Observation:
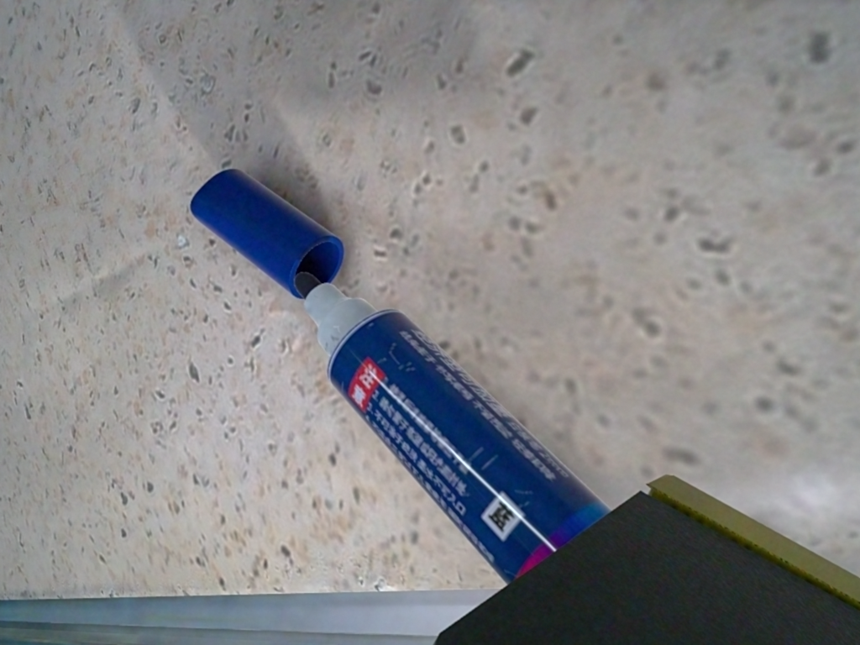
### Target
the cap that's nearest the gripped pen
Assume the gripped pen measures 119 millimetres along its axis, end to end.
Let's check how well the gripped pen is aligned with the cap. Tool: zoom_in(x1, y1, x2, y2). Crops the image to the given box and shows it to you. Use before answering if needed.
zoom_in(160, 130, 480, 450)
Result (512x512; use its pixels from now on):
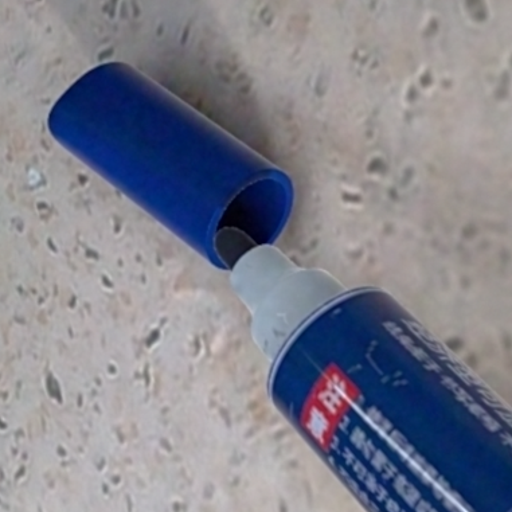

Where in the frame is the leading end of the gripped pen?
[220, 232]

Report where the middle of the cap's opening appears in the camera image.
[251, 220]

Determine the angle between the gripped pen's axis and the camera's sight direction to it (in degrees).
51

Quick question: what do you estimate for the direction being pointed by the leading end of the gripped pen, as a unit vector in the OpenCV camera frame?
[-0.63, -0.60, 0.50]

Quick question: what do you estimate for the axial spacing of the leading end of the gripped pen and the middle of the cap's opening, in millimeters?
3.8

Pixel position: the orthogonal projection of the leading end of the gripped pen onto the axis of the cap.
[271, 235]

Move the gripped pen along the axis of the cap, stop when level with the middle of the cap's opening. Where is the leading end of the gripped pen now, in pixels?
[200, 217]

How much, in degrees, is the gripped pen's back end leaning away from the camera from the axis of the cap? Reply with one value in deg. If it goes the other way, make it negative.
-5

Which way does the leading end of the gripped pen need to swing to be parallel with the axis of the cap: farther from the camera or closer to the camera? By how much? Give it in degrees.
5 degrees closer

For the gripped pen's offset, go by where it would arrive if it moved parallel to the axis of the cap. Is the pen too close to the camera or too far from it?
Too close

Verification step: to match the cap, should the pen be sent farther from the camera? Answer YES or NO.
YES

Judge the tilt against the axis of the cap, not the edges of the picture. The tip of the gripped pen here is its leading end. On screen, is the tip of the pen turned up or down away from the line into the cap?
up

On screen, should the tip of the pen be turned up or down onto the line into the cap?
down
